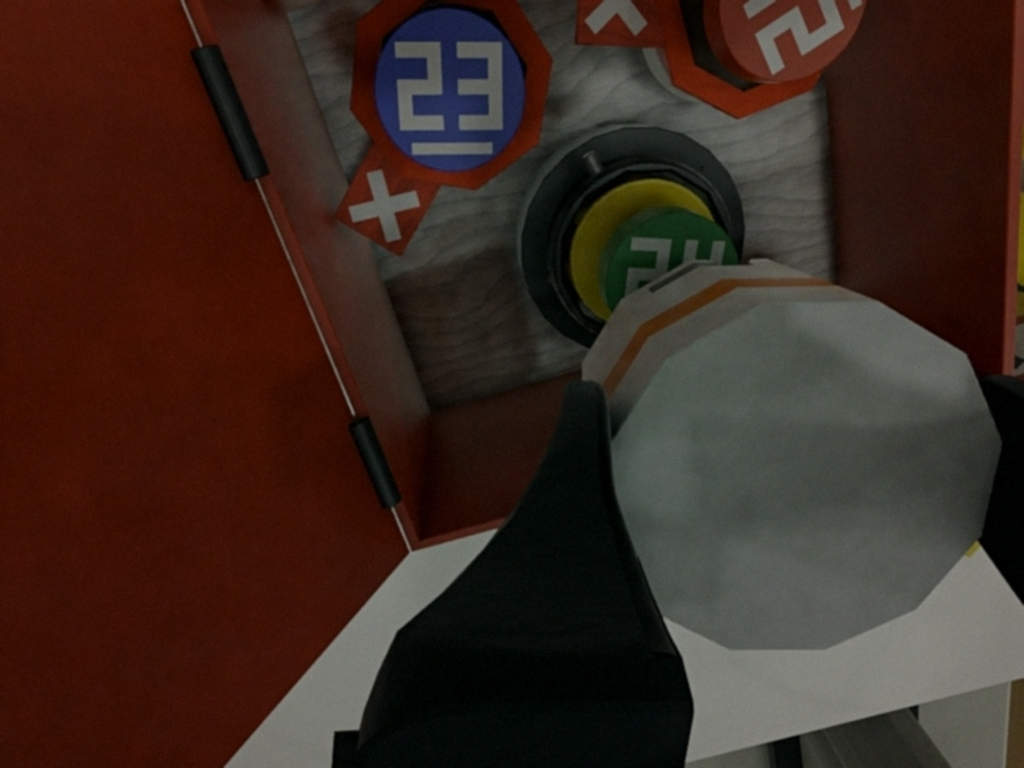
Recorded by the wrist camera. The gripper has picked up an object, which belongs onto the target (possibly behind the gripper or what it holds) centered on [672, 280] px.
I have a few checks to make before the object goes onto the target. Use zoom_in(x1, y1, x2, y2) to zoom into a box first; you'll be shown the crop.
zoom_in(540, 100, 1000, 560)
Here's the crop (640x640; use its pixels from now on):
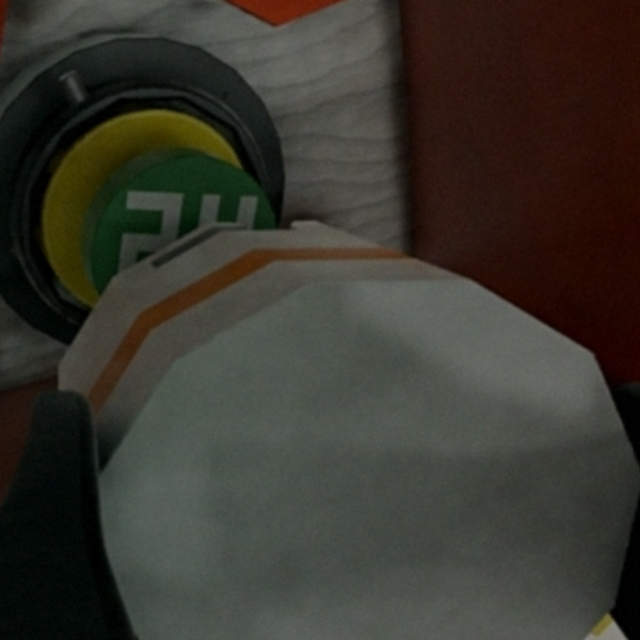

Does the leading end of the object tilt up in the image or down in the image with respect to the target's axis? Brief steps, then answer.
Leading end at [245, 410]
30 mm back along its center line: [306, 482]
If it were straight, that would be at [324, 501]
The difference has a component of 18.7 px up in the image
At about 6.58 px/mm, that's 18.7 / 6.58 = 2.8 mm
Its tail end leans asin(2.8 / 30) = 5° that way, so its leading end points down in the image
Final answer: Down

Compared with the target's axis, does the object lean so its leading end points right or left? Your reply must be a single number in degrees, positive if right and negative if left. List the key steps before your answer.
Leading end at [245, 410]
30 mm back along its center line: [306, 482]
If it were straight, that would be at [324, 501]
The difference has a component of 20.0 px left
At about 7.18 px/mm, that's 20.0 / 7.18 = 2.8 mm
Its tail end leans asin(2.8 / 30) = 5° that way, so its leading end points right
Final answer: 5

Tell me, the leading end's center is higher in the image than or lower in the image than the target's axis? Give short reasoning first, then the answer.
Leading end at [245, 410], target at [184, 251]
Gap along the axis ≈ 19.7 mm
Pushed straight on, it lands at [208, 366]
Its miss has a component of 116.6 px down in the image
Scale that way ≈ 5.33 px/mm
Offset = 116.6 / 5.33 = 21.9 mm
Final answer: Lower

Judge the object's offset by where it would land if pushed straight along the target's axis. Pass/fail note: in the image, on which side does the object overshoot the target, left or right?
Right

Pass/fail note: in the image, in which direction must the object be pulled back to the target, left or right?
Left
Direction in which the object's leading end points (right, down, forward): [0.02, -0.31, 0.95]
